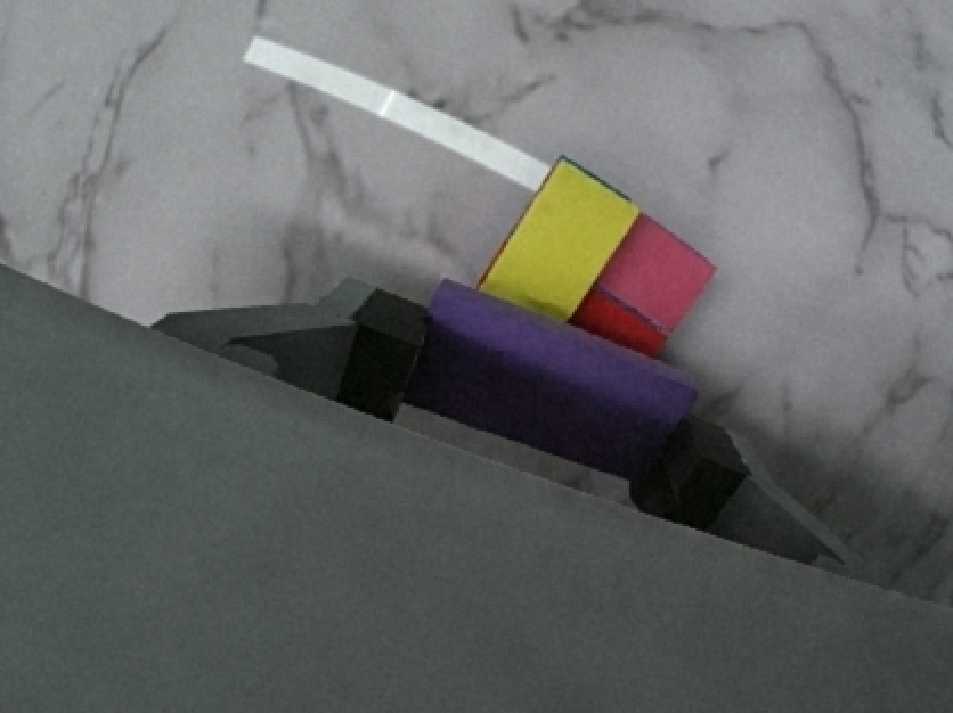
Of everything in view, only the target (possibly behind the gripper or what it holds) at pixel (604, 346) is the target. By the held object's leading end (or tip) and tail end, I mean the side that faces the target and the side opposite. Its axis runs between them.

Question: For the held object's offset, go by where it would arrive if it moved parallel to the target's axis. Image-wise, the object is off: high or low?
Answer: High

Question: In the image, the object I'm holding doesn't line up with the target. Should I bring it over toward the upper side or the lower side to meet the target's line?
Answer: lower

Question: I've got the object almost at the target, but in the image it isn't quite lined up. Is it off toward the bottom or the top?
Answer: top

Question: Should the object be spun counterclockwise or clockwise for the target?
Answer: Clockwise

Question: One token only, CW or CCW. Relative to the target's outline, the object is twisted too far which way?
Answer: CCW

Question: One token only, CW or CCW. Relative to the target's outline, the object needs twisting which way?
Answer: CW

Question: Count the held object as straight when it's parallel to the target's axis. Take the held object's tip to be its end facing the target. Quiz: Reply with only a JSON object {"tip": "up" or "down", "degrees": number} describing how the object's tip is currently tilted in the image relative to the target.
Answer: {"tip": "up", "degrees": 8.1}

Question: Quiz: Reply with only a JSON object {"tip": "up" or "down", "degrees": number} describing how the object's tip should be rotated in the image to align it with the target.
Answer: {"tip": "down", "degrees": 8.1}

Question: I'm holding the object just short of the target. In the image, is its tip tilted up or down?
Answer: Up

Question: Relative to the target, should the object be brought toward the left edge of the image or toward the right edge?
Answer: It should be brought toward the right edge.

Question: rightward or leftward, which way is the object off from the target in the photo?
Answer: leftward

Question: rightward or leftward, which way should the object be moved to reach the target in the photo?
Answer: rightward
